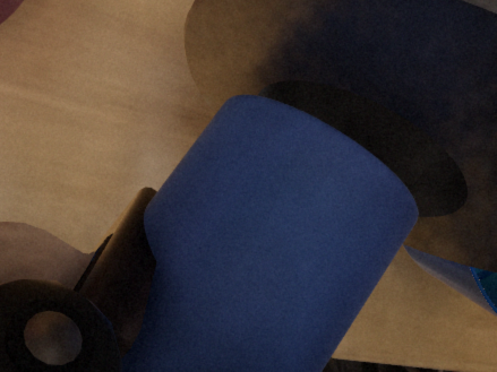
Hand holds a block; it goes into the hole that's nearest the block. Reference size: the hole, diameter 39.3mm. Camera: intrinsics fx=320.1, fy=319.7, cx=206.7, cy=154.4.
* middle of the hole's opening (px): (342, 154)
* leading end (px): (310, 158)
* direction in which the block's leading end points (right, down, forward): [0.59, -0.80, 0.11]
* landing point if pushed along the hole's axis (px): (324, 138)
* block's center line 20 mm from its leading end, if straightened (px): (249, 250)

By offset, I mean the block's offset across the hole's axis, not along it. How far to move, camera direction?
2.3 mm away from the camera.

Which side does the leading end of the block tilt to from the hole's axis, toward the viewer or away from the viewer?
toward

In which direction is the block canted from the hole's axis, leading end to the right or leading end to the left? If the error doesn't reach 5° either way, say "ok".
ok

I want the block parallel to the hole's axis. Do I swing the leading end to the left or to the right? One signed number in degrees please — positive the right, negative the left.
-1
